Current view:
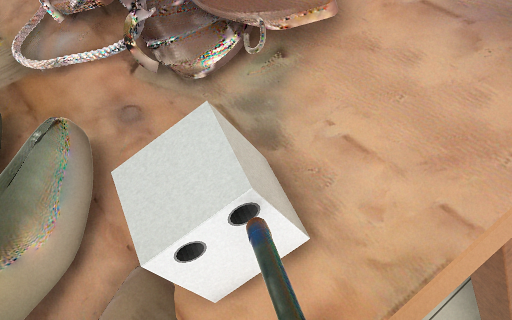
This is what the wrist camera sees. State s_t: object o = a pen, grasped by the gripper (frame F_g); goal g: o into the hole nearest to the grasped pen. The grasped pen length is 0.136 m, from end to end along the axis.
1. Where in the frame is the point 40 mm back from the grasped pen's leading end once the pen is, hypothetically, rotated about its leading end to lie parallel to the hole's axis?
(298, 311)
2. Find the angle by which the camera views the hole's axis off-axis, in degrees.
56°
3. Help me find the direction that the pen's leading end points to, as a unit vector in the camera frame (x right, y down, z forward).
[-0.23, -0.50, 0.83]
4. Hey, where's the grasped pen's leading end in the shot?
(255, 223)
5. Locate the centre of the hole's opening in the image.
(244, 214)
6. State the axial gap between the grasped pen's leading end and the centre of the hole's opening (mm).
7.6 mm
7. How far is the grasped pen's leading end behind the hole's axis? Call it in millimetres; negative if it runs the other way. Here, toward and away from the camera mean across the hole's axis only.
-2.3
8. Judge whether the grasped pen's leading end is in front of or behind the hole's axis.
In front
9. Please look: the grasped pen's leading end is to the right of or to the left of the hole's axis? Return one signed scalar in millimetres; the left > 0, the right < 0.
-2.3
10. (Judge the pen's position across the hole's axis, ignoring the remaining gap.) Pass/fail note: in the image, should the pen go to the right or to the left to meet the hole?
To the left
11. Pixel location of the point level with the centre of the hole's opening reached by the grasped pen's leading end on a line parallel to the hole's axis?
(247, 208)
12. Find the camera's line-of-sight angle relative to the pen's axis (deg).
39°
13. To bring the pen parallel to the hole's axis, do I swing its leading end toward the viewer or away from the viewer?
Toward
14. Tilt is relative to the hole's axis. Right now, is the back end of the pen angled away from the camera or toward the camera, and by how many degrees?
Toward the camera, 18 degrees
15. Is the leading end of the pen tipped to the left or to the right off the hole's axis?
Right
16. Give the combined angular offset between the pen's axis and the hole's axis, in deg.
18°
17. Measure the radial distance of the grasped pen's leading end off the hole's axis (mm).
3.3 mm
